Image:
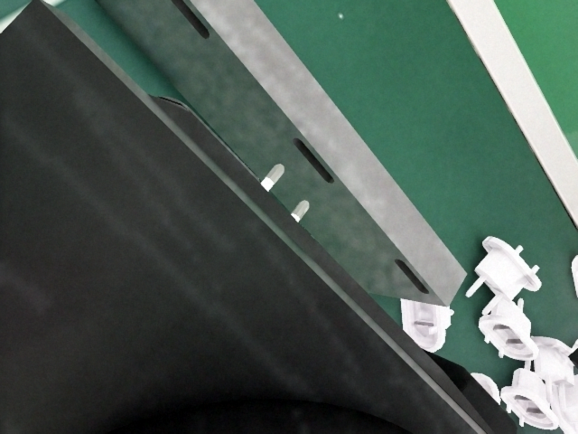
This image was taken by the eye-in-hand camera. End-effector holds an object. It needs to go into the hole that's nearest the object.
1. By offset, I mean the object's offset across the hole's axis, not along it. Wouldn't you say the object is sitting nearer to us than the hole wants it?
Yes
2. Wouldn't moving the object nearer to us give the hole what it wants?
No
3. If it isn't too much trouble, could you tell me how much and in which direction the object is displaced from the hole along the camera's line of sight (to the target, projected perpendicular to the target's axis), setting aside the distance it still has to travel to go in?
6.9 mm toward the camera
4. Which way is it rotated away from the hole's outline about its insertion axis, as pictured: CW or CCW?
CW
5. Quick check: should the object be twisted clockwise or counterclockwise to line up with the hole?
counterclockwise
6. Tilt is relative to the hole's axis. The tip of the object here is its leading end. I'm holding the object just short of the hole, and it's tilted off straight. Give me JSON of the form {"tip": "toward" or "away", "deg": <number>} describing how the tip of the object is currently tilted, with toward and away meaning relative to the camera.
{"tip": "away", "deg": 3}
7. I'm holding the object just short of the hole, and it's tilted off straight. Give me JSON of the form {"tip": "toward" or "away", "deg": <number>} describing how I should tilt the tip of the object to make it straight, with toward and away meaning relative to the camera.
{"tip": "toward", "deg": 3}
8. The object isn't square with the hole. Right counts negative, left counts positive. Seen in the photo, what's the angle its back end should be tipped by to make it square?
2°
